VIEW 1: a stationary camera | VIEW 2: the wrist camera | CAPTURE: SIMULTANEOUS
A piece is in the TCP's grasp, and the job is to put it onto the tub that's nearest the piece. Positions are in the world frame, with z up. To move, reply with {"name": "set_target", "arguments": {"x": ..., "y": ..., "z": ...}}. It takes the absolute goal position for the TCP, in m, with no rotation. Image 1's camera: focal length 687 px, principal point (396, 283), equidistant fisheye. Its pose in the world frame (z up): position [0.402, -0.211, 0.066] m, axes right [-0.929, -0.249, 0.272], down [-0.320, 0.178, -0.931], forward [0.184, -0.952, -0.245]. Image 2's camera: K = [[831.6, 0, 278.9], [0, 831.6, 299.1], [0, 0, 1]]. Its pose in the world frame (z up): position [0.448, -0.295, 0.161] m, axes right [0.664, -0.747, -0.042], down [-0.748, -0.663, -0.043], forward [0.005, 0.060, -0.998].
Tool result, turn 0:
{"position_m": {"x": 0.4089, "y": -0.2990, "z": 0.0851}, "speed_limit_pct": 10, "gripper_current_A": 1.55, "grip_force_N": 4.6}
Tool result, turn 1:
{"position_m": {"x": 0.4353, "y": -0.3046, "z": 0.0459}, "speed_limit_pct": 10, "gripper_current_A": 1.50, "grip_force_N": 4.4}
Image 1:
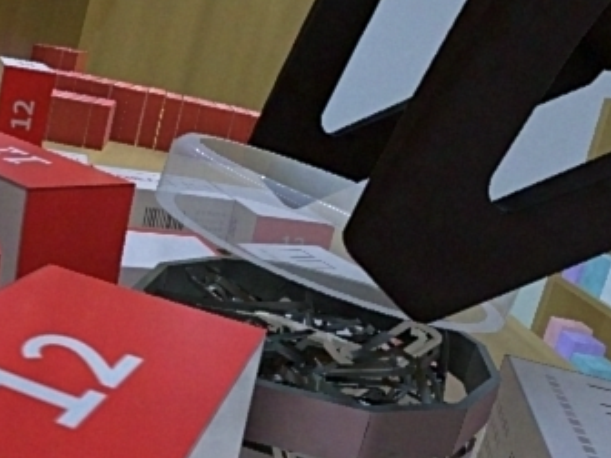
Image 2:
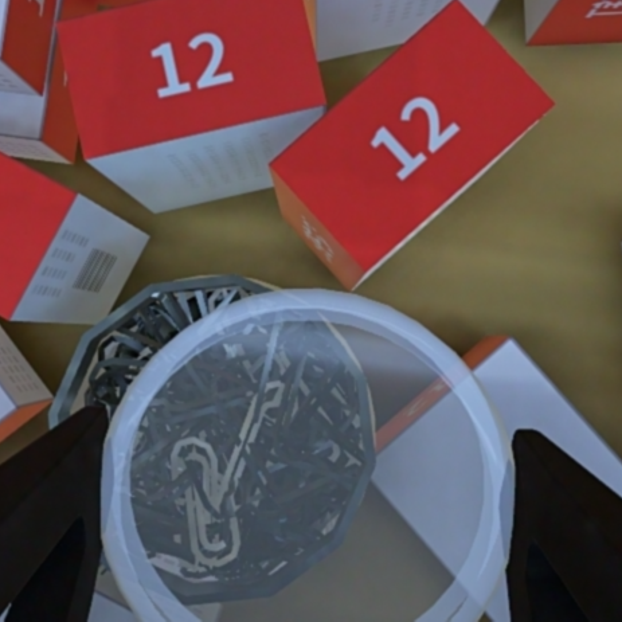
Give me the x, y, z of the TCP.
{"x": 0.4353, "y": -0.3046, "z": 0.0459}

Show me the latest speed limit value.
10%

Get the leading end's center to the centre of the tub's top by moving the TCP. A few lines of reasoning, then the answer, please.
Now at {"x": 0.4353, "y": -0.3046, "z": 0.0459}
Move by {"x": -0.0052, "y": 0.0144, "z": -0.0057}
x: 0.4353 - 0.0052 = 0.4301
y: -0.3046 + 0.0144 = -0.2902
z: 0.0459 - 0.0057 = 0.0402
=> {"name": "set_target", "arguments": {"x": 0.4301, "y": -0.2902, "z": 0.0402}}
